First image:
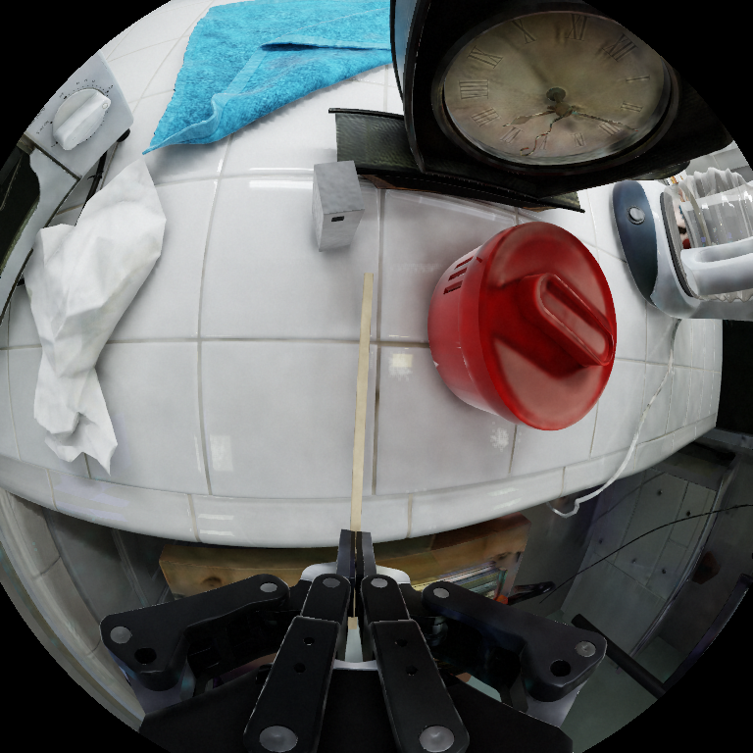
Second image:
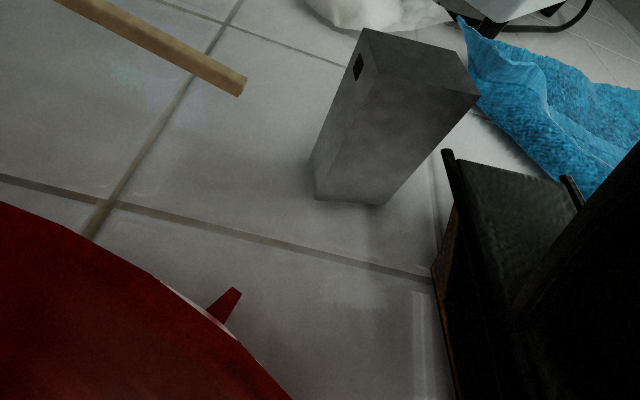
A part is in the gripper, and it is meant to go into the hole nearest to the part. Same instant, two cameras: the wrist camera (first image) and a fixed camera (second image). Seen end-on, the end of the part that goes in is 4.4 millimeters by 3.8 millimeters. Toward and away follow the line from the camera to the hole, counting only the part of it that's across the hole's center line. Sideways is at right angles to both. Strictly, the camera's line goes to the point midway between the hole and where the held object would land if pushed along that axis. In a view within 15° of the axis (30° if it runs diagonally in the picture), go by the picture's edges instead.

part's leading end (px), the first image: [368, 274]
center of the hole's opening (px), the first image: [338, 218]
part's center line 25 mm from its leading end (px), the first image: [365, 324]
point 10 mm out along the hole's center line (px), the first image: [341, 237]
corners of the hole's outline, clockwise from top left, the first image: [332, 217], [344, 215], [343, 220], [331, 222]
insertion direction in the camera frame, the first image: [-0.20, -0.97, -0.13]
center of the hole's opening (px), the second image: [358, 66]
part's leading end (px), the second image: [243, 88]
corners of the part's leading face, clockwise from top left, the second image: [248, 77], [243, 90], [237, 99], [243, 84]
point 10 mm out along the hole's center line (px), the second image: [321, 59]
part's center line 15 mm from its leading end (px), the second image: [177, 52]
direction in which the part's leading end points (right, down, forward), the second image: [0.87, 0.41, 0.28]
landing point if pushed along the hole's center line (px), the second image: [357, 107]
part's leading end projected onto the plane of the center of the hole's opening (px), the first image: [357, 220]
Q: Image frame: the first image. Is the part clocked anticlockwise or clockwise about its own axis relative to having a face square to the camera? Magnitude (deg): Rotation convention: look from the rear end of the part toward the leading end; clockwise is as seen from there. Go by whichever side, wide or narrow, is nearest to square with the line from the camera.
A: Hard to tell from this view: probably between 11 degrees clockwise and 39 degrees anticlockwise. A closer look or another angle would help.
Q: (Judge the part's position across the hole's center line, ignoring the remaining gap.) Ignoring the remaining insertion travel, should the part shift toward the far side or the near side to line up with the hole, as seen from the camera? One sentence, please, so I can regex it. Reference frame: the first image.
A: It should shift toward the near side.
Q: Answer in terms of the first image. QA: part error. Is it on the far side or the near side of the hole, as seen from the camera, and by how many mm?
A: Far side, 6.9 mm
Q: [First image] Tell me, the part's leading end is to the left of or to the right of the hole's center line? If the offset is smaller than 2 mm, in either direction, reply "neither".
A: right
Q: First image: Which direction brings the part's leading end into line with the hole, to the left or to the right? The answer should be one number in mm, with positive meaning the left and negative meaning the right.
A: +8.7
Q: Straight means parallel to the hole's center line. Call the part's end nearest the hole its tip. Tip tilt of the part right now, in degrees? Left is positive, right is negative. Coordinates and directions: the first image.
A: -14°
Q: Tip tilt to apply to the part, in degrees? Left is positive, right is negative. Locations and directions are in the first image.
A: +14°
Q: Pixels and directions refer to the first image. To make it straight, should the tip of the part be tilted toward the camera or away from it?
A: The tip should be tilted 14° toward the camera.
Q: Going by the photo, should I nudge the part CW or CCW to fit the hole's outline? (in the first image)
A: Nudge it 10° CW.
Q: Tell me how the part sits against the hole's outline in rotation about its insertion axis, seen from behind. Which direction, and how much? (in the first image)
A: Counterclockwise, 10 degrees
